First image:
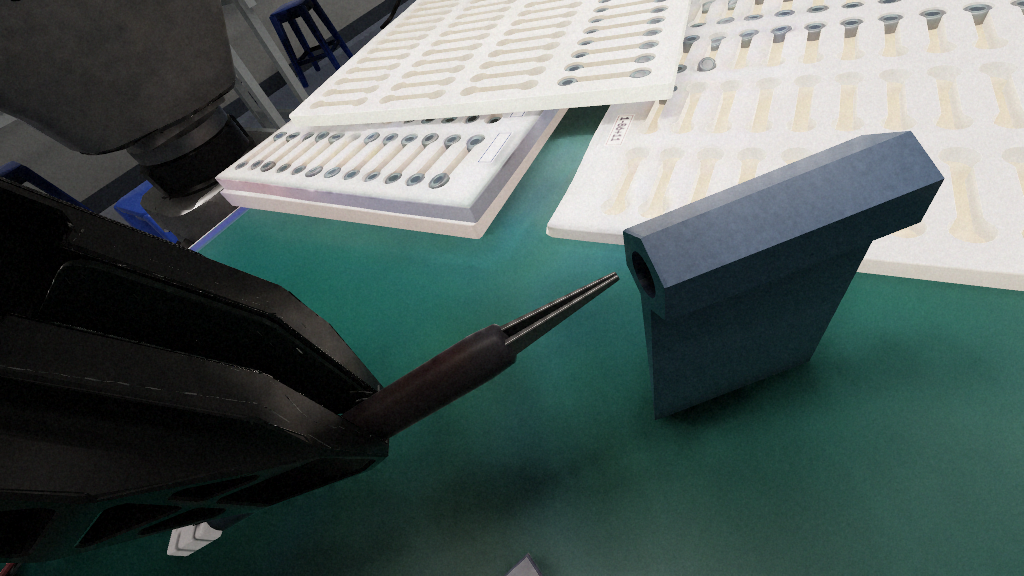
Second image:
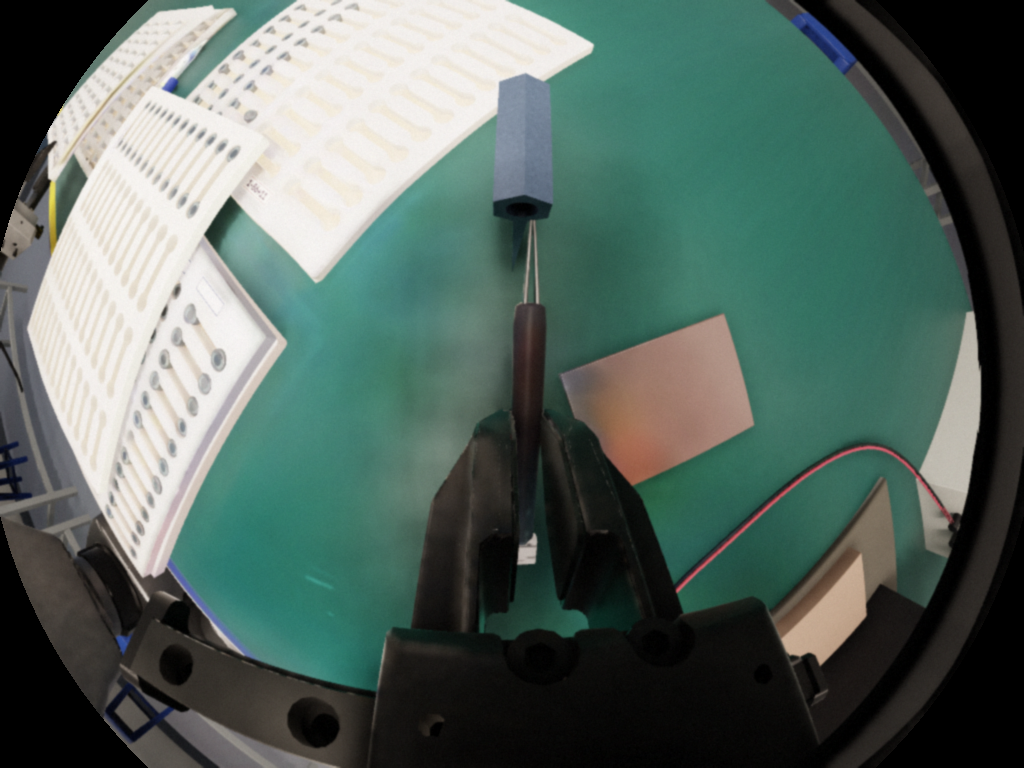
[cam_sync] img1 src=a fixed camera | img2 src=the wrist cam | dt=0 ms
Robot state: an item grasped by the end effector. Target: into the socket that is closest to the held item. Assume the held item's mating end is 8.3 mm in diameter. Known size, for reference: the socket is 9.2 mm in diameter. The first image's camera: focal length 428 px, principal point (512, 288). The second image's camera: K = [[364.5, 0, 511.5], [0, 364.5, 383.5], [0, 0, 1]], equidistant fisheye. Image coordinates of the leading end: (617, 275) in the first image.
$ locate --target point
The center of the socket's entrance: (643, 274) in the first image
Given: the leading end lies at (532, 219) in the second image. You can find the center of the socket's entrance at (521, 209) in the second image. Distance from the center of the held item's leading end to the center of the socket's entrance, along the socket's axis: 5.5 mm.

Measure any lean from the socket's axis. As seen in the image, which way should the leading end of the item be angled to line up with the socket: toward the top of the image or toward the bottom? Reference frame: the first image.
bottom
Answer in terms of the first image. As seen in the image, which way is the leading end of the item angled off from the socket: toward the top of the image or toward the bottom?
top
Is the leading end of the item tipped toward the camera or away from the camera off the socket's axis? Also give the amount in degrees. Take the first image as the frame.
toward, 11°
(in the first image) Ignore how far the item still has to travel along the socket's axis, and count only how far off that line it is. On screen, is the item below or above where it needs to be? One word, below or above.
above
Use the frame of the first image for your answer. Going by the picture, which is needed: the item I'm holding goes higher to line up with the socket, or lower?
lower
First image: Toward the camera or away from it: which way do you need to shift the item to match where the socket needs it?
Away
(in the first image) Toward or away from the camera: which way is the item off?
Toward the camera
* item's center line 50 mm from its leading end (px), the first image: (387, 412)
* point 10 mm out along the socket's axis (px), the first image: (591, 295)
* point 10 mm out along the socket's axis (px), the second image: (521, 242)
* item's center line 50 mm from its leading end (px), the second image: (527, 405)
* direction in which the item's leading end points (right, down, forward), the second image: [0.02, -0.96, -0.26]
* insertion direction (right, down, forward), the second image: [0.02, -1.00, -0.02]
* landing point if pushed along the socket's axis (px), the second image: (532, 201)
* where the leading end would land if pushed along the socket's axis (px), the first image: (648, 263)
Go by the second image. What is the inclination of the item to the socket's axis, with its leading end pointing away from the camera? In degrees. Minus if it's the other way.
-14
